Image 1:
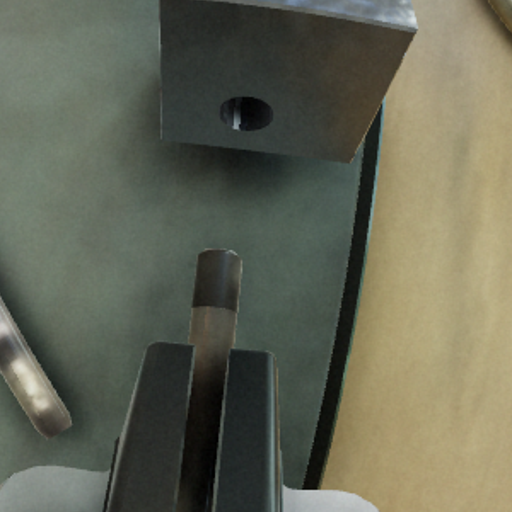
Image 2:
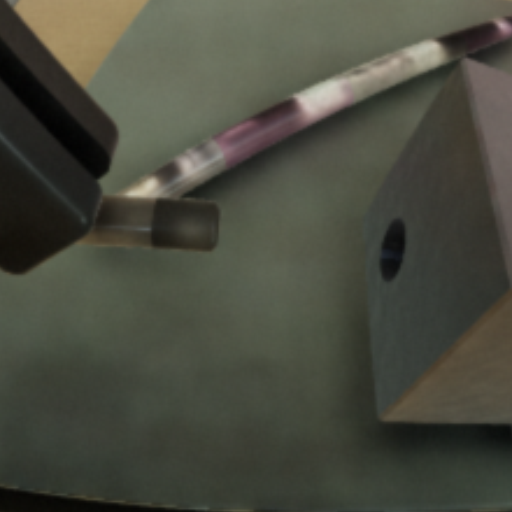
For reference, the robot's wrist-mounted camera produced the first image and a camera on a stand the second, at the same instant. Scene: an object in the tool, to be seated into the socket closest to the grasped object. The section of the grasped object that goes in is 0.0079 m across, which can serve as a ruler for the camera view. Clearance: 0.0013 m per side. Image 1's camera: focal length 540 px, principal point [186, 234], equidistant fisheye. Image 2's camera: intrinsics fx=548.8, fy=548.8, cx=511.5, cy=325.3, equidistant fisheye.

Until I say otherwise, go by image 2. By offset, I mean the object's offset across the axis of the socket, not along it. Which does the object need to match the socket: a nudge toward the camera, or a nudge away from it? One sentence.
It needs a nudge toward the camera.

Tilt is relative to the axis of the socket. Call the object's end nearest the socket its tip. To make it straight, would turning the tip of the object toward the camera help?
No

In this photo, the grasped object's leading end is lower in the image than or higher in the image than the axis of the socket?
lower

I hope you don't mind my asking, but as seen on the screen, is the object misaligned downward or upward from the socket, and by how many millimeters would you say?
Downward, 1 mm

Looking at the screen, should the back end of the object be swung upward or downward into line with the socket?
upward

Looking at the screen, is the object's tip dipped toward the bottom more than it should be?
No
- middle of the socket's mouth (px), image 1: [246, 114]
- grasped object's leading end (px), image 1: [219, 253]
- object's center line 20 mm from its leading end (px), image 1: [208, 368]
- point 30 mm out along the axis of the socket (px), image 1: [235, 258]
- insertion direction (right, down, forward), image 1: [0.11, -0.90, 0.43]
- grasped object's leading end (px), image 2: [219, 226]
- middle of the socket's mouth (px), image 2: [392, 249]
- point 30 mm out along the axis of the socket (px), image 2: [205, 218]
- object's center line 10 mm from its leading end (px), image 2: [158, 223]
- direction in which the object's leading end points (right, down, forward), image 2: [0.88, 0.04, 0.47]
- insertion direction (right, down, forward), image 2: [0.82, 0.11, 0.56]
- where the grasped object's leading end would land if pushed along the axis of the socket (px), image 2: [381, 253]
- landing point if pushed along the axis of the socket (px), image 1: [231, 126]
